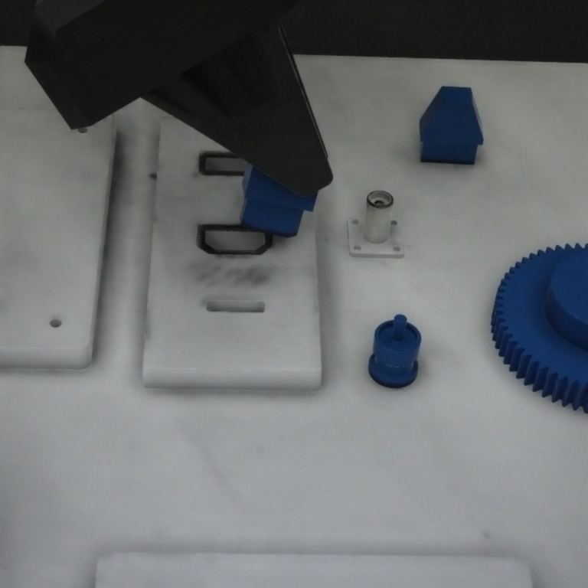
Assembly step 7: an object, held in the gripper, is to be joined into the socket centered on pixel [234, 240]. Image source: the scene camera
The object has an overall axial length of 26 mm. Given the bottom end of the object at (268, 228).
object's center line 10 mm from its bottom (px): (276, 198)
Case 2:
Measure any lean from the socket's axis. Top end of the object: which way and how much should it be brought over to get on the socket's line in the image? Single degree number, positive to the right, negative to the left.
-12°
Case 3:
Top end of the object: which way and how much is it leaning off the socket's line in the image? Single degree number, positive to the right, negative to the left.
12°
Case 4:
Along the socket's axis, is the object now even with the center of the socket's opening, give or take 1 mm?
no
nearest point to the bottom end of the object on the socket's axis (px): (235, 221)
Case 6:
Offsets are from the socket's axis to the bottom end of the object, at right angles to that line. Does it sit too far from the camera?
No.
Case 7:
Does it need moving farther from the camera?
Yes.
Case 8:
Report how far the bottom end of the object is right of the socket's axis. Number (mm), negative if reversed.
+10.1
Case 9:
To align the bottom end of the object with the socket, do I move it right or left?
left
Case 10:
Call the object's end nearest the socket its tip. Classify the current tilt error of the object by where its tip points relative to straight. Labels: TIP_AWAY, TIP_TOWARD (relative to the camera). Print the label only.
TIP_TOWARD
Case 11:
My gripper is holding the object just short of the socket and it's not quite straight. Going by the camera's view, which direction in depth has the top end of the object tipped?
Away from the camera
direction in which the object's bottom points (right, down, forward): [-0.25, 0.87, 0.42]
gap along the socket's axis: 7.9 mm
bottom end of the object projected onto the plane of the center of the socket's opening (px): (267, 247)
